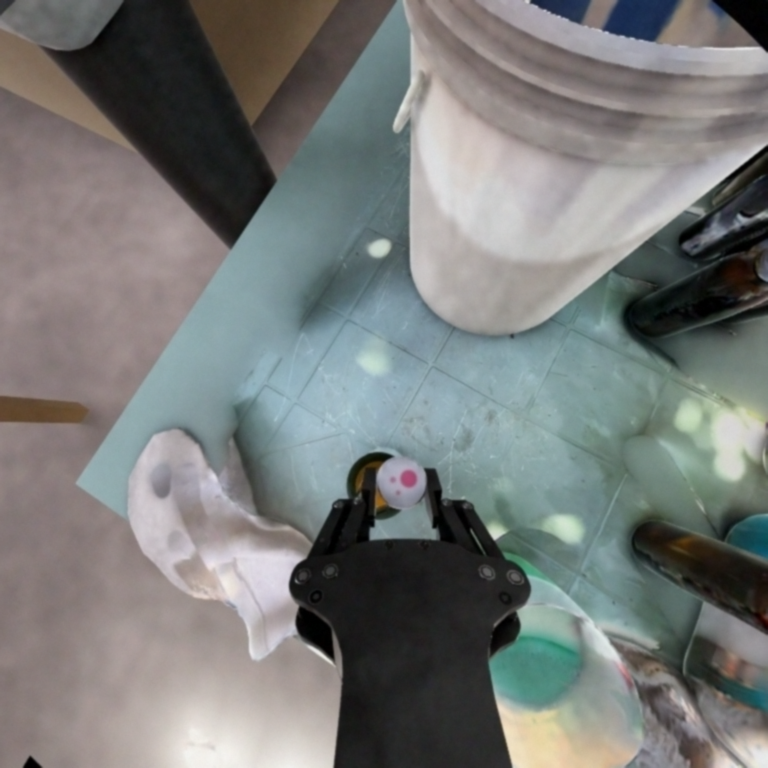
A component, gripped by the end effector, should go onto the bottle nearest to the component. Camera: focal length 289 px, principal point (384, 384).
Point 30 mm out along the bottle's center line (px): (369, 509)
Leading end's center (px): (399, 480)

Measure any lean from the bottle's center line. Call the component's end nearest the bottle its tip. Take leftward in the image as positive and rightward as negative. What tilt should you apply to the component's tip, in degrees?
-4.0°

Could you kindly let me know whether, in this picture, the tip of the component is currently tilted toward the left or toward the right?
The tip is tilted toward the left.

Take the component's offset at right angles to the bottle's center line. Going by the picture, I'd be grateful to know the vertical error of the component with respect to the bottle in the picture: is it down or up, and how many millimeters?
Up, 11.2 mm

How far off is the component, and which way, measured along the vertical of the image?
11.2 mm toward the top
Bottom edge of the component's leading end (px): (400, 505)

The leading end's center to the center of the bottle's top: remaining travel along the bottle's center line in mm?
Unclear when looking along the axis: probably 0 to 12 mm. A side view would settle it.
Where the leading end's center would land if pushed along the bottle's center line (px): (399, 478)
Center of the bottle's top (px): (374, 496)
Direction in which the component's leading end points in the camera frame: [-0.01, 0.27, 0.96]

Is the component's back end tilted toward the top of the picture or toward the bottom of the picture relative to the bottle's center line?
Up

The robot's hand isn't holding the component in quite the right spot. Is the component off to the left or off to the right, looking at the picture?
It's off to the right.
